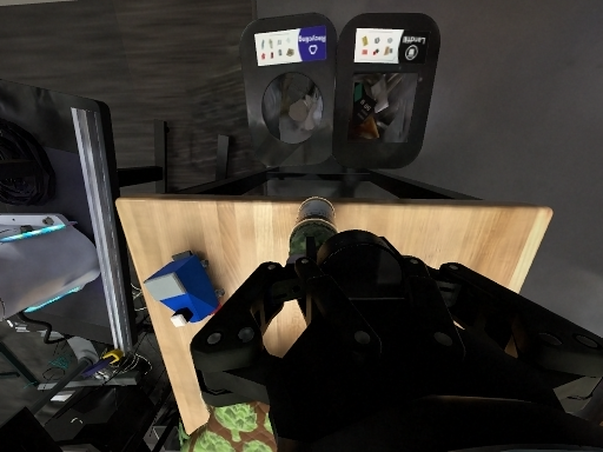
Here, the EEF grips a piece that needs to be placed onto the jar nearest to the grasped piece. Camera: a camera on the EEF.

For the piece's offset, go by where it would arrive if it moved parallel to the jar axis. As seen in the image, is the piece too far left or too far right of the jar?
Too far right

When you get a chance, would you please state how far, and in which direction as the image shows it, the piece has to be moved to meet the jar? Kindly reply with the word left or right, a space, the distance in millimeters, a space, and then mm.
left 26.9 mm

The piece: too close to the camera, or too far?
Too close

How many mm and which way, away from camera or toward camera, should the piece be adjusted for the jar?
6.0 mm away from the camera.

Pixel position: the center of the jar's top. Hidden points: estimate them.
[314, 255]

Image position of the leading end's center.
[352, 264]

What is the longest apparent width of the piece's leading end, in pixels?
77

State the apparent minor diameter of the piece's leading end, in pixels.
66

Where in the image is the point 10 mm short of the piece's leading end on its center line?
[355, 273]

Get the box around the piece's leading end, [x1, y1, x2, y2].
[314, 229, 391, 296]

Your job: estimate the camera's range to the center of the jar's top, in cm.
16.9 cm

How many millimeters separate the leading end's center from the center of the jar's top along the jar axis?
29.1 mm

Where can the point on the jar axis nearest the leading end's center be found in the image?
[312, 276]

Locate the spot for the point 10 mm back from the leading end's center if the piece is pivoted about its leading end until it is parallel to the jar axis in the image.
[355, 273]

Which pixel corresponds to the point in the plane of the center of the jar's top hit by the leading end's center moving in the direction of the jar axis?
[346, 246]
